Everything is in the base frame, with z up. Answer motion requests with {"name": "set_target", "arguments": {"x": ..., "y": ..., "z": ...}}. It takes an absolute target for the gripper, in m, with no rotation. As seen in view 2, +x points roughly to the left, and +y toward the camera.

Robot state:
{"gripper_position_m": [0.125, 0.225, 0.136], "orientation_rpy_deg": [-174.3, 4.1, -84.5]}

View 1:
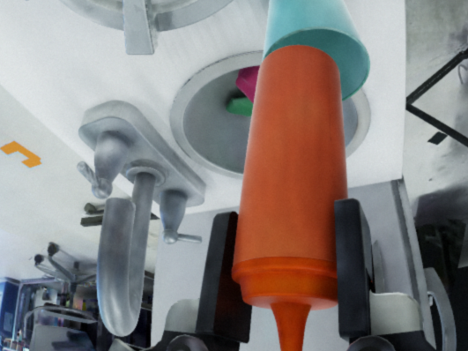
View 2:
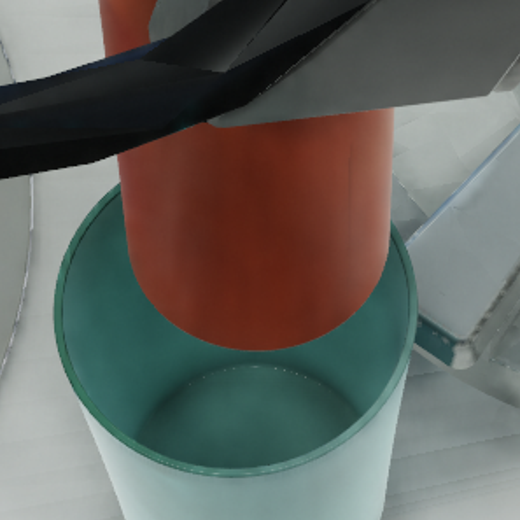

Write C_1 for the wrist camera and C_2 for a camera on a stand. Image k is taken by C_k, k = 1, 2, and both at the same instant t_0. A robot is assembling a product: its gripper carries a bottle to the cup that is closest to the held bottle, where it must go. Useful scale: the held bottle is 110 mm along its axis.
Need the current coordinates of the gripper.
[0.125, 0.225, 0.136]
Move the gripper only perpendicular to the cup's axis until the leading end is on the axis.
{"name": "set_target", "arguments": {"x": 0.129, "y": 0.232, "z": 0.136}}
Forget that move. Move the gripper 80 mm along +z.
{"name": "set_target", "arguments": {"x": 0.125, "y": 0.225, "z": 0.216}}
